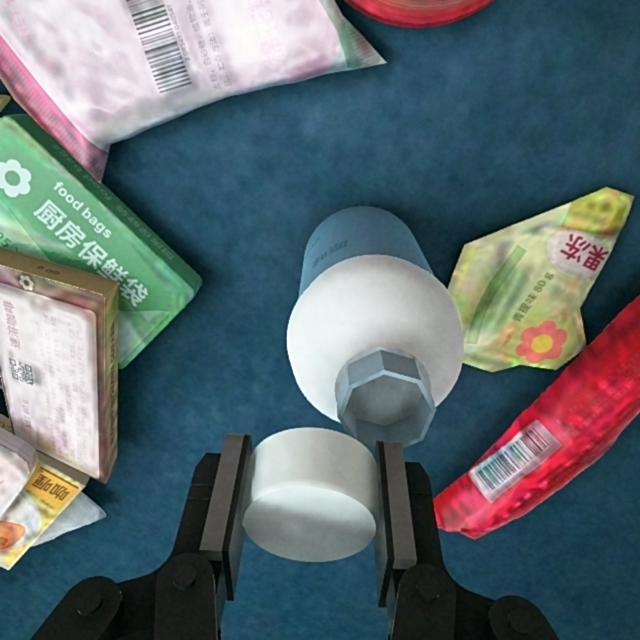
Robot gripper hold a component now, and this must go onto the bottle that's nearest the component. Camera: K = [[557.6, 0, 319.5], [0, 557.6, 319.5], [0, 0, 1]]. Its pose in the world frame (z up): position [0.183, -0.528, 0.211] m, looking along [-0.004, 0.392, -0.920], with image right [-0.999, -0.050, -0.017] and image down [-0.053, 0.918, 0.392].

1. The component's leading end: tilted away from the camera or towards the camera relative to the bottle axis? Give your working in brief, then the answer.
If it were straight, the component would be seen about 38° from end-on
It's seen about 53° from end-on
Its tail end leans 53 - 38 = 15° away from the camera, so its leading end points towards the camera
Answer: towards

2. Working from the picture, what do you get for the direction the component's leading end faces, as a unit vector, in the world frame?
[-0.02, -0.25, -0.97]

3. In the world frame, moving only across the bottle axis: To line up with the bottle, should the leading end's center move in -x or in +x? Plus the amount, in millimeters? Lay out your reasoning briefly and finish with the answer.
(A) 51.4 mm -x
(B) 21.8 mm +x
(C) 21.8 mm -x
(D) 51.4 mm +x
Move right ≈ 22.6 mm, along [-0.99, -0.12, 0.00]
Move away from the camera ≈ -4.6 mm, along [-0.12, 0.99, 0.00]
x: 22.6 × -0.99 + -4.6 × -0.12 = -21.8 mm
Answer: C

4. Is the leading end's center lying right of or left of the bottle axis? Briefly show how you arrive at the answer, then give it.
Leading end at x=313, y=470, bottle at x=386, y=413
Gap along the axis ≈ 20.0 mm
Pushed straight on, it lands at x=314, y=429
Its miss has a component of 72.5 px left
Scale that way ≈ 3.21 px/mm
Offset = 72.5 / 3.21 = 22.6 mm
Answer: left

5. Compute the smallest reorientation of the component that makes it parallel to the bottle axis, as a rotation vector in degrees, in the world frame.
[15, -1, 0]

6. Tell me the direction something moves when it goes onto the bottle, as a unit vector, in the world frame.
[0.00, 0.00, -1.00]

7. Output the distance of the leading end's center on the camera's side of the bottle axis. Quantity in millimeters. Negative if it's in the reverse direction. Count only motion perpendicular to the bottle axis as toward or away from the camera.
-4.6

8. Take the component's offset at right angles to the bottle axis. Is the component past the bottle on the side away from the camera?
Yes

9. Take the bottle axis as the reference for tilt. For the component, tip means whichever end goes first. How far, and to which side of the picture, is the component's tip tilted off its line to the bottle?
3° to the right

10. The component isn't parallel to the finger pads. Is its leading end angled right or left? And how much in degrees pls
right, 1°
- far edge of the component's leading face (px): x=318, y=508
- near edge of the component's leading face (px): x=306, y=427
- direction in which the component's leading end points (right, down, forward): [0.05, -0.61, 0.79]
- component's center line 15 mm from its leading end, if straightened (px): x=311, y=507
